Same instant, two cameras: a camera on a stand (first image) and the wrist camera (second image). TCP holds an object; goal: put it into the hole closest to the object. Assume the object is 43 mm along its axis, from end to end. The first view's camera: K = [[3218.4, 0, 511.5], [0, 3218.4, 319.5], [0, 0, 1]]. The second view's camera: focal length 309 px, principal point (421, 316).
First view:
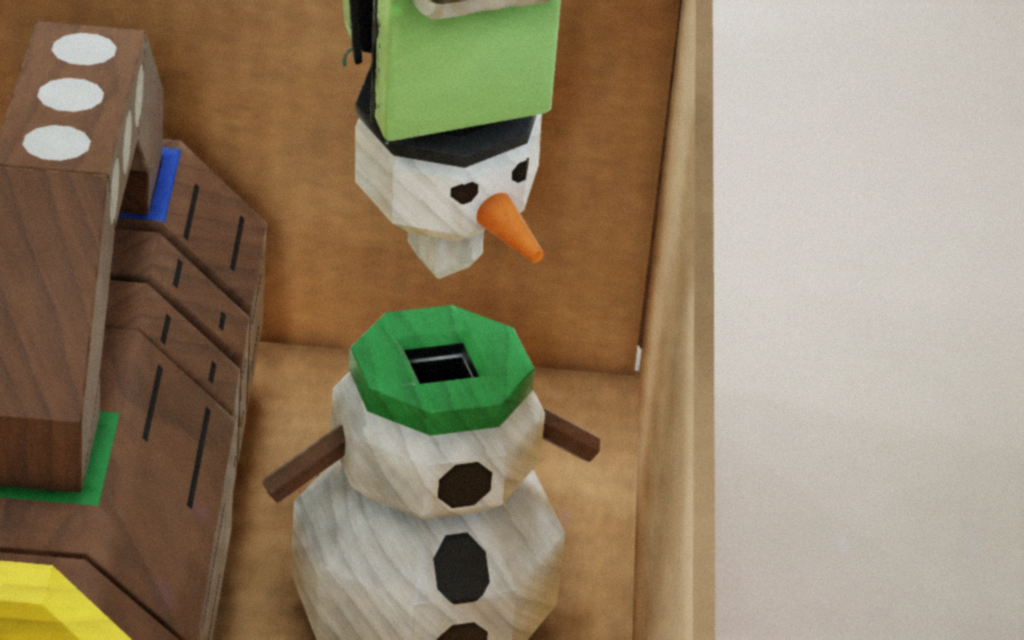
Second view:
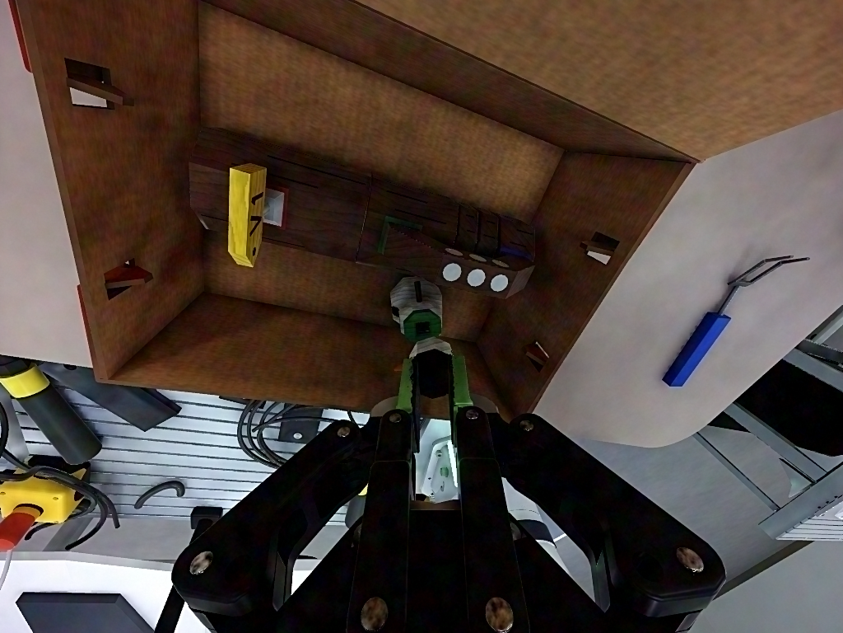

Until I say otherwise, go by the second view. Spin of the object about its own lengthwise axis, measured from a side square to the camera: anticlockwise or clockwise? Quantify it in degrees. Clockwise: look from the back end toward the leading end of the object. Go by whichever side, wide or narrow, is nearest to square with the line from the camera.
Anticlockwise, 15 degrees
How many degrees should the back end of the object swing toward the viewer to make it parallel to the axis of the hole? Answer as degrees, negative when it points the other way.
-6
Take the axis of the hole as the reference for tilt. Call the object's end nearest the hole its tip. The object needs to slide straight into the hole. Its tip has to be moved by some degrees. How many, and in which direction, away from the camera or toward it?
6 degrees, toward the camera.
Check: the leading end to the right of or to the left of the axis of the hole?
Right
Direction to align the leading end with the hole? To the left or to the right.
Left
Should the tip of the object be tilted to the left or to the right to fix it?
The tip should be tilted to the left.
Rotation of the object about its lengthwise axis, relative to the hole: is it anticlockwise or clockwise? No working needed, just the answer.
Anticlockwise
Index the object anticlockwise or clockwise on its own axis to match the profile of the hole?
Clockwise
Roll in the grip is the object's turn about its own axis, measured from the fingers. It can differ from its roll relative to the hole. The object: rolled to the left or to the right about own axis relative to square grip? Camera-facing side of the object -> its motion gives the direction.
Left
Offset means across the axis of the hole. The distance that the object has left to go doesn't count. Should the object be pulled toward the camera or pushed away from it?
pulled
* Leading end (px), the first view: (444, 262)
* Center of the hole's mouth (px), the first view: (442, 356)
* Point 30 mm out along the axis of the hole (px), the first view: (456, 183)
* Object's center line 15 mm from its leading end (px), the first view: (446, 184)
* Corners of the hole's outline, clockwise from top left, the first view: (398, 340), (466, 332), (486, 373), (418, 381)
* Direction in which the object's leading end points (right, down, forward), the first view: [-0.04, 0.72, 0.69]
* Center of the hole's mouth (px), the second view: (423, 328)
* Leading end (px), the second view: (430, 341)
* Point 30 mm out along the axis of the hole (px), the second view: (430, 356)
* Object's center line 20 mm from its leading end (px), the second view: (432, 359)
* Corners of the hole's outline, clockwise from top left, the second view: (414, 323), (430, 321), (430, 334), (415, 336)
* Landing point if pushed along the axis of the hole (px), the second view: (427, 328)
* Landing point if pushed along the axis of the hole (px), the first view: (438, 345)
